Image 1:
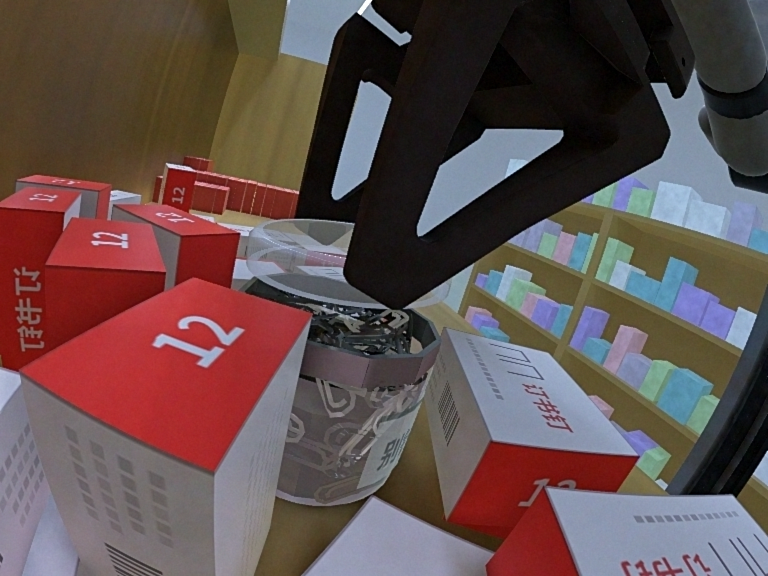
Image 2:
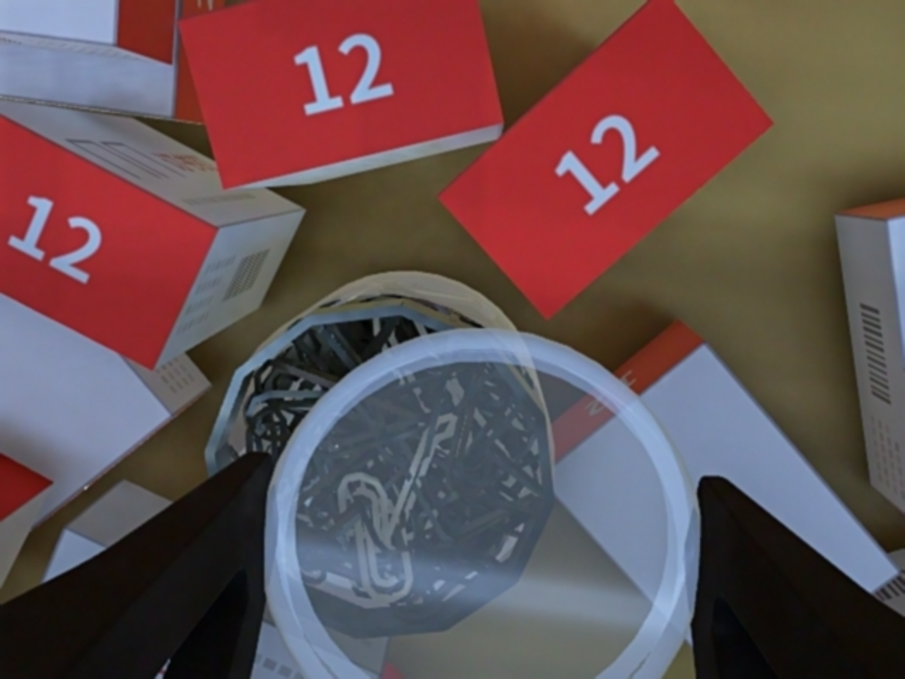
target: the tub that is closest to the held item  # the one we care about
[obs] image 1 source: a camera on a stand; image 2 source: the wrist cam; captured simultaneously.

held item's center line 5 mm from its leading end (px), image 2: [479, 546]
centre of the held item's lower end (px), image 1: [349, 269]
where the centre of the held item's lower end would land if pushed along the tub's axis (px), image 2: [480, 518]

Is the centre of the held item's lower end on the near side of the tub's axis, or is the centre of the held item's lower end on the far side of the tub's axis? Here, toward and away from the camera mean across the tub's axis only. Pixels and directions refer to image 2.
far side

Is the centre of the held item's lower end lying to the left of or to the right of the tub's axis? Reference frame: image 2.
right
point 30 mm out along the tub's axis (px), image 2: [343, 576]
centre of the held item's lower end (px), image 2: [480, 534]
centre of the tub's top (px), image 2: [378, 478]
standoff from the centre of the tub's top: 6 mm
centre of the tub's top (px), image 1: [342, 307]

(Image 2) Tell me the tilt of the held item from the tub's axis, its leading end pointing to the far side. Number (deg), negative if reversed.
6

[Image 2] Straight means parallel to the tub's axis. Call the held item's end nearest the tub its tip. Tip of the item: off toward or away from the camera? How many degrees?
Away, 6°
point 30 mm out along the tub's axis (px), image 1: [376, 183]
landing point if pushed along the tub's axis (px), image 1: [343, 289]

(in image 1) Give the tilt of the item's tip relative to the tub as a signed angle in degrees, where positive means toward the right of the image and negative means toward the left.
+6°

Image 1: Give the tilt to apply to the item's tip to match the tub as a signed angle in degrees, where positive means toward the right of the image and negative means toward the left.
-6°
